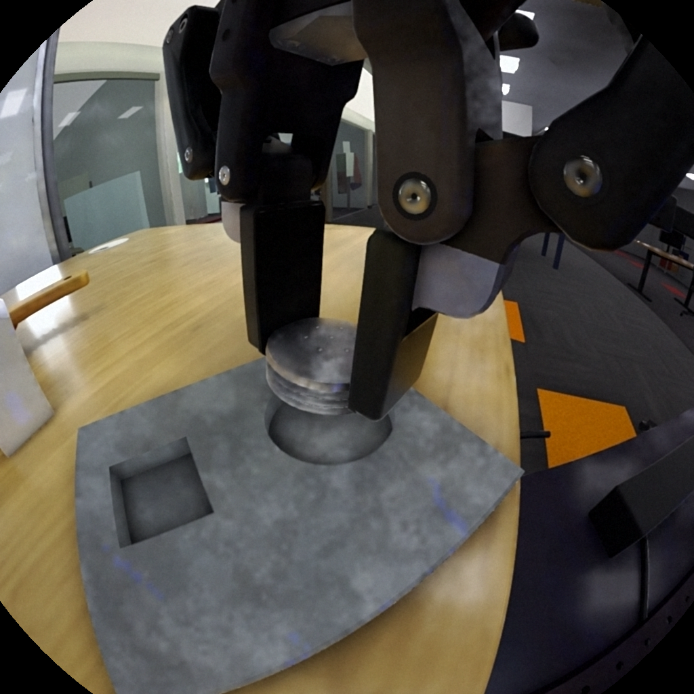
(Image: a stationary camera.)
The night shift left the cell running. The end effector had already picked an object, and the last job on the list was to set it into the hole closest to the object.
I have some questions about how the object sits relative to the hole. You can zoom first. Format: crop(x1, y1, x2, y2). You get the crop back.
crop(210, 290, 480, 560)
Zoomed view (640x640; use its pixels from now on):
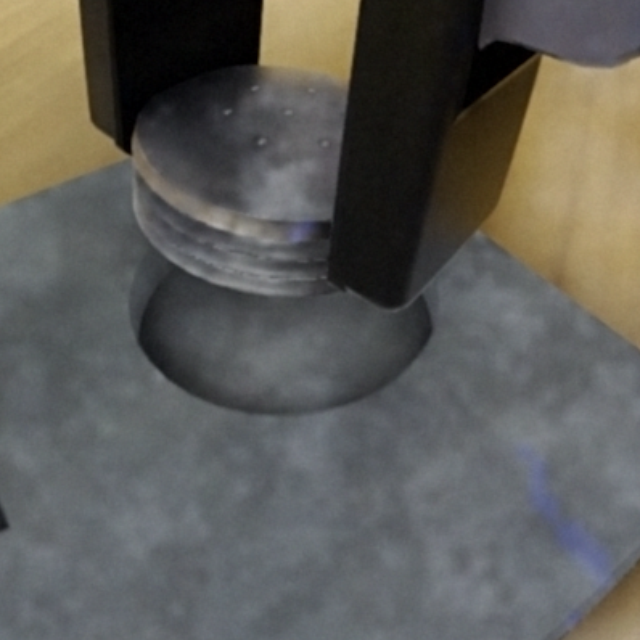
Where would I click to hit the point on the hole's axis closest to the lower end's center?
(279,208)
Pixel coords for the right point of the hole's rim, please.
(436,277)
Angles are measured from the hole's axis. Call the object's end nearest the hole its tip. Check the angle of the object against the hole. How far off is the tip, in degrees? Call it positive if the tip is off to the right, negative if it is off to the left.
-8°
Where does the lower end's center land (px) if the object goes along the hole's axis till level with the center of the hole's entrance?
(279,275)
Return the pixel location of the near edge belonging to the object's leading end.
(281,298)
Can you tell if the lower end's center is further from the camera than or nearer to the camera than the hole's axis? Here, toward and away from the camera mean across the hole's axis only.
further
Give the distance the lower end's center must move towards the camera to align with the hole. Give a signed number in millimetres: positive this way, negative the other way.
1.9
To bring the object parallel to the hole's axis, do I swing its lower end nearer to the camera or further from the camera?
further
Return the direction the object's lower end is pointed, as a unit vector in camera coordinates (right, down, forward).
[-0.14, 0.85, 0.51]
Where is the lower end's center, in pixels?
(276,197)
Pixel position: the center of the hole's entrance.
(283,286)
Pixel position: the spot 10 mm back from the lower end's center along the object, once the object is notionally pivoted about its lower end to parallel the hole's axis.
(272,118)
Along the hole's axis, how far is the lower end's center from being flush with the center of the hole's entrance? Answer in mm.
11.8 mm
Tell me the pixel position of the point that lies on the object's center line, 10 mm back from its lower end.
(286,117)
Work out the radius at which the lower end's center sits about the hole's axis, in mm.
1.9
